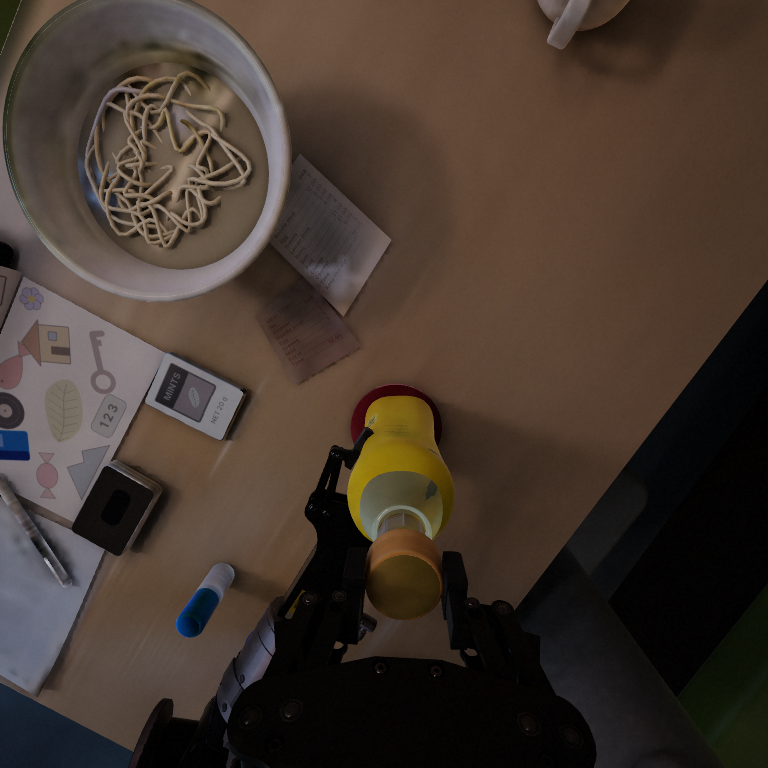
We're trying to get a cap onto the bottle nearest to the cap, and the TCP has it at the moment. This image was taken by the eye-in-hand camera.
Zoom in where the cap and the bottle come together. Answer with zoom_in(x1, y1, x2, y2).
zoom_in(290, 450, 490, 650)
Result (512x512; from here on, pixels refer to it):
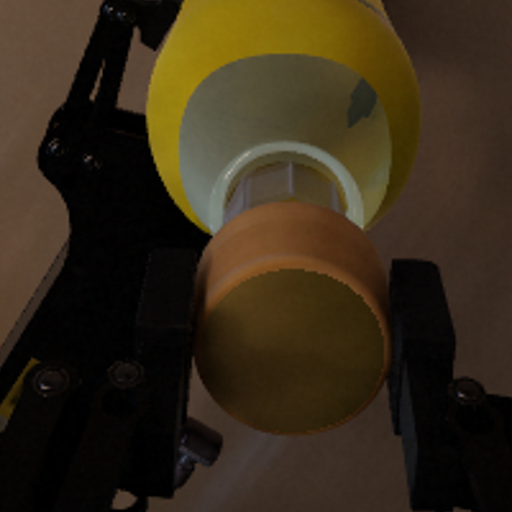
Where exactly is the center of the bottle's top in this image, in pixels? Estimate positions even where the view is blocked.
(287, 252)
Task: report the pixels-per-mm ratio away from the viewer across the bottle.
4.7
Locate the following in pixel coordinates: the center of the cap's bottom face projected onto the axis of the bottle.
(290, 356)
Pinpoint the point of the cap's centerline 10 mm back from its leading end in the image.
(291, 325)
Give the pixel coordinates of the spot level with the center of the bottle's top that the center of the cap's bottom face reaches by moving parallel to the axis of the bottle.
(287, 191)
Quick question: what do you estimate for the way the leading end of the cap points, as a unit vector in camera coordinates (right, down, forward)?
[0.03, -0.19, 0.98]
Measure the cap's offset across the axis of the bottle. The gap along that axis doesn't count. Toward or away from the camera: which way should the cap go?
Away from the camera
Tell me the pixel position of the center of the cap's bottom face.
(290, 287)
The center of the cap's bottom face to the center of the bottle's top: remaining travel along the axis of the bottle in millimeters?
31.4 mm
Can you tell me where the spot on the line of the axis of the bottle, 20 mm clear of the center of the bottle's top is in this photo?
(288, 315)
